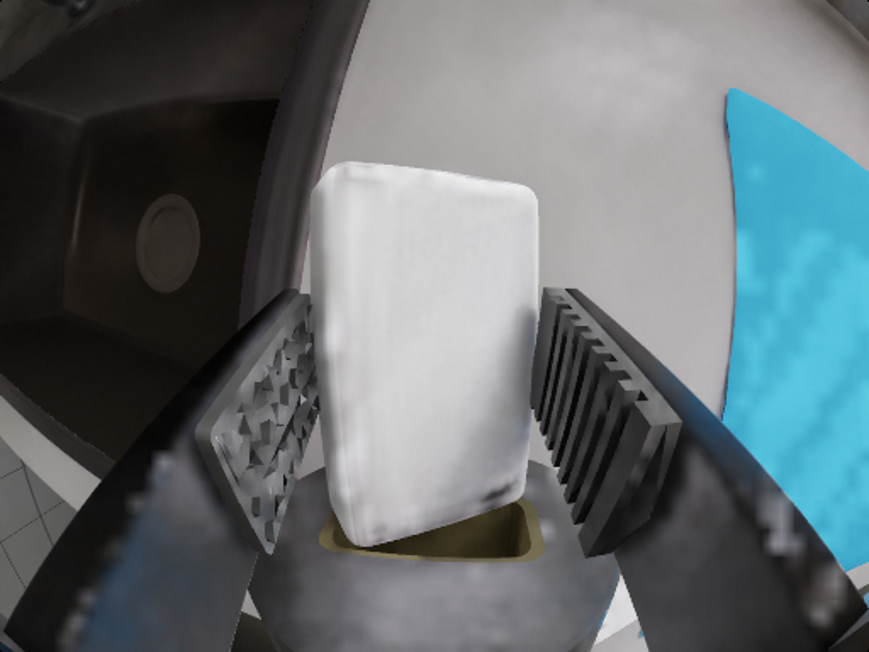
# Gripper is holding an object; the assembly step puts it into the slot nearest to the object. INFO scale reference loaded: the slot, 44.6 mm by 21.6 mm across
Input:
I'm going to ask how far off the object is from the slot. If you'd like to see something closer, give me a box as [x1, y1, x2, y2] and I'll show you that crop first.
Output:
[130, 110, 650, 630]
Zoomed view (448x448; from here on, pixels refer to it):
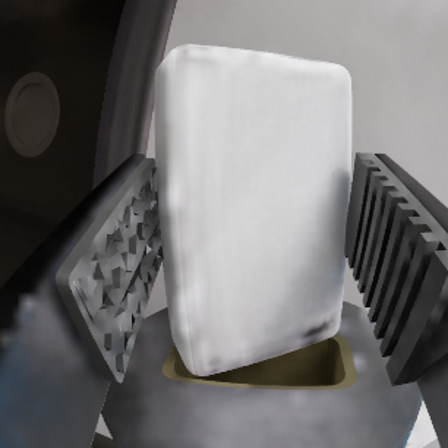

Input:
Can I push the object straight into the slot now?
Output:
No. Turn the object 33 degrees clockwise, as seen from its back end. Then guide it straight in.

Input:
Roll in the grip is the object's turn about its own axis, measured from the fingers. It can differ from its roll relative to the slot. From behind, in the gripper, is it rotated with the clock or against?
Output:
against

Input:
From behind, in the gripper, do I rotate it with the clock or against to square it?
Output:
with

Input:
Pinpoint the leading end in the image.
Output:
(259, 344)

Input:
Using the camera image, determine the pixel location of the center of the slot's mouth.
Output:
(259, 358)

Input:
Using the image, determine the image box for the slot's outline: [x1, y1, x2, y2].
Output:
[168, 331, 347, 384]

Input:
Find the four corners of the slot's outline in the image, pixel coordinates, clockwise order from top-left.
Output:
(191, 331), (338, 336), (347, 384), (168, 375)

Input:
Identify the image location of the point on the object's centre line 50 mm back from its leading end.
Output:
(258, 147)

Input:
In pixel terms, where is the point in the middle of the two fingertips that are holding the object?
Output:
(259, 204)

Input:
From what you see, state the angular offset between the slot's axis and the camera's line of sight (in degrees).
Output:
51 degrees

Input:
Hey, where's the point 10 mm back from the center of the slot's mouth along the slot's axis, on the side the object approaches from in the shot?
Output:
(259, 328)

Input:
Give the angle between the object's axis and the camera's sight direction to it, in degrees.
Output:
53 degrees

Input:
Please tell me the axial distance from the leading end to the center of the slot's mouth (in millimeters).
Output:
5.3 mm

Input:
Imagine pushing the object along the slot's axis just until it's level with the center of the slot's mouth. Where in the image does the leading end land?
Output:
(259, 359)

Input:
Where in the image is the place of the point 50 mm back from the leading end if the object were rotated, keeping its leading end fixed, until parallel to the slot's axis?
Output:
(254, 147)

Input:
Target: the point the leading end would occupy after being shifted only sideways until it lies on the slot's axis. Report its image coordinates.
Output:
(259, 343)
